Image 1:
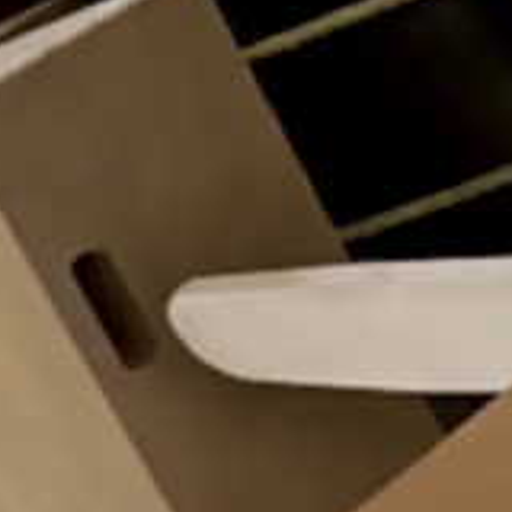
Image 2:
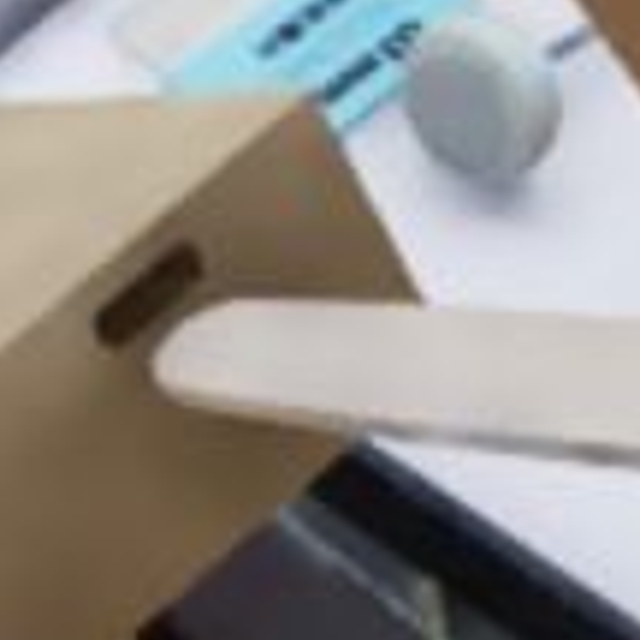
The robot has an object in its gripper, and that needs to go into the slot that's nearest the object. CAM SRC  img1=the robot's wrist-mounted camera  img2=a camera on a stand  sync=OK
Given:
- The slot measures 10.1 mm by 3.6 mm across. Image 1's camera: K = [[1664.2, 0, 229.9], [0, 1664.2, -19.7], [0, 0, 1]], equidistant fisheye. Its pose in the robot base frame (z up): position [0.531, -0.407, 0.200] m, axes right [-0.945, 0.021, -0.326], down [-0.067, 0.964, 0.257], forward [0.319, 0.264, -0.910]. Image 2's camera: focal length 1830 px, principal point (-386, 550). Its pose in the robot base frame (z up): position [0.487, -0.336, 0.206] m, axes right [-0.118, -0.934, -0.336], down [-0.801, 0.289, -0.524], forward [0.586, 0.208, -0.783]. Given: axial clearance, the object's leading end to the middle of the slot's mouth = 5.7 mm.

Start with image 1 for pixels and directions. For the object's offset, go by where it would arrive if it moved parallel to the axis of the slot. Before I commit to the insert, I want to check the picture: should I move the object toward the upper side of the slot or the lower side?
Move it toward the upper side in the picture.
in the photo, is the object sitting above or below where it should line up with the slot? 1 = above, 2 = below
2
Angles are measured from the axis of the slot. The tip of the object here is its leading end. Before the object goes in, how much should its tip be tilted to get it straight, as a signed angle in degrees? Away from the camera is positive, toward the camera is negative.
-3.0°
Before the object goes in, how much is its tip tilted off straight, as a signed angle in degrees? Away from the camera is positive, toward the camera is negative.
+3.0°
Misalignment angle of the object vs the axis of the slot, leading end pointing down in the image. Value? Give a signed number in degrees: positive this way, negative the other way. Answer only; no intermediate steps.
-0.9
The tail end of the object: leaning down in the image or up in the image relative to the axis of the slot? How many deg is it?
Down, 0.9°
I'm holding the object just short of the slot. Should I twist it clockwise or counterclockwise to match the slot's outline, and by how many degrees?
Clockwise, 9.4 degrees.
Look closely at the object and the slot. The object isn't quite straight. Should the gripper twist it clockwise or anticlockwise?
clockwise
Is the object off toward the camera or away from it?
away
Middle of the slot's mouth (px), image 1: (115, 308)
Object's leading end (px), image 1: (189, 328)
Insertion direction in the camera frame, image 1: [-0.52, 0.20, 0.83]
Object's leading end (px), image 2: (174, 350)
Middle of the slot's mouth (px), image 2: (149, 296)
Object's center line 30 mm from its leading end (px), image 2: (468, 375)
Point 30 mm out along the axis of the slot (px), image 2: (431, 332)
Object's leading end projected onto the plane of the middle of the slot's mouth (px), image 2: (130, 342)
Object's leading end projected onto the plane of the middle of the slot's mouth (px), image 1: (152, 330)
